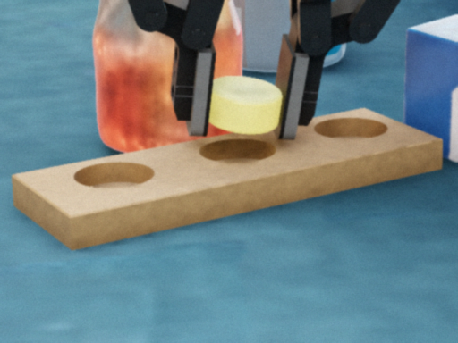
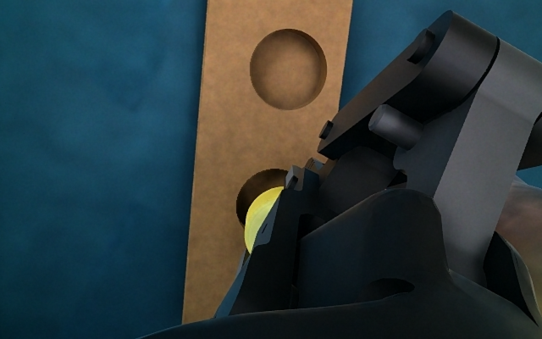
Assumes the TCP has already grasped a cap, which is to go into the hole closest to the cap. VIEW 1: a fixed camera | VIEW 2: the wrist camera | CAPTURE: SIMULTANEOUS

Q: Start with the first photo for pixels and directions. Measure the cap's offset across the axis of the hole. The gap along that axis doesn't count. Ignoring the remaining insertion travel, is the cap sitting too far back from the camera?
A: Yes.
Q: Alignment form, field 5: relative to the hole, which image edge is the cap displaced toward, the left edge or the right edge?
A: Right edge
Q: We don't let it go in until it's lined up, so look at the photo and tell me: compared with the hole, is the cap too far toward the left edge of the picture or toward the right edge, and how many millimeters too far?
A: Toward the right edge, 1.6 mm
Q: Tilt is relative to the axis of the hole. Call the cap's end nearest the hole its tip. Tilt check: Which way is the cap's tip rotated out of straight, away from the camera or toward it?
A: The tip is rotated 5° away from the camera.
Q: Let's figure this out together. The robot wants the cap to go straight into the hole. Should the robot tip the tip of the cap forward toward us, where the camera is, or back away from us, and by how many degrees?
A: Forward toward us, 5 degrees.
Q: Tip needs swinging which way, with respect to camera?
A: Toward the camera.
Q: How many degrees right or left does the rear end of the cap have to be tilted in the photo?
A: 8° left.
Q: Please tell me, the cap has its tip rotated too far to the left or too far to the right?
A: Too far to the left.
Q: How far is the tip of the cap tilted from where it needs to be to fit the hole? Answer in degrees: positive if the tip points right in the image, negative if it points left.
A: -8°
